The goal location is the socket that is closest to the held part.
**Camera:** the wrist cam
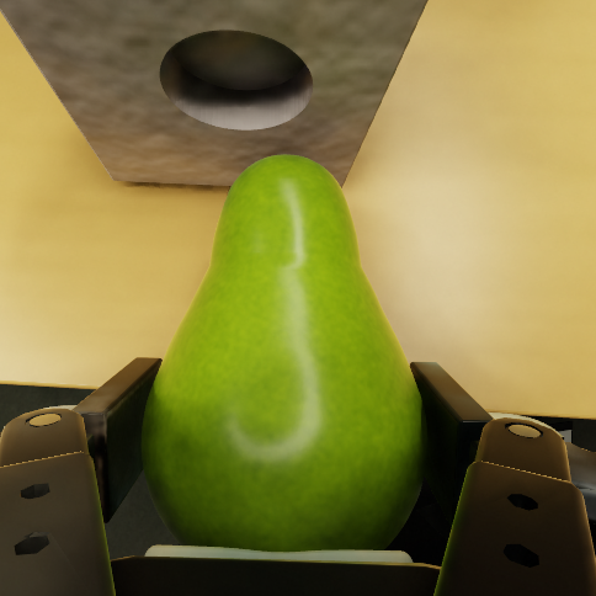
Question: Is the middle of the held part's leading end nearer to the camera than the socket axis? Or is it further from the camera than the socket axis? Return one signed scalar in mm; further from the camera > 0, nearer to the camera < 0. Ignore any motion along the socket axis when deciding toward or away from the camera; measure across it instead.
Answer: 9

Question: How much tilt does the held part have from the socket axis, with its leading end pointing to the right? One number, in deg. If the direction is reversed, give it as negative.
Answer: -1.2

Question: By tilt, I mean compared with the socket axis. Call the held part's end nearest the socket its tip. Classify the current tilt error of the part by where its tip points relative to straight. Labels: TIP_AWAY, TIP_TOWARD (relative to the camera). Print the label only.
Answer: TIP_TOWARD
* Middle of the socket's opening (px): [237, 88]
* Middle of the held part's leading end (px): [286, 159]
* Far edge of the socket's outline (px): [239, 130]
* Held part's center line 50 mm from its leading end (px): [285, 359]
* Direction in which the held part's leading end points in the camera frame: [0.00, -1.00, 0.03]

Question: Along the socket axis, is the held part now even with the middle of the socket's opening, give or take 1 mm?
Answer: No
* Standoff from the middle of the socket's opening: 13 mm
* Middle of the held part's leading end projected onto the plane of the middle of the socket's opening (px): [286, 114]
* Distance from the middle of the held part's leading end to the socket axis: 16 mm
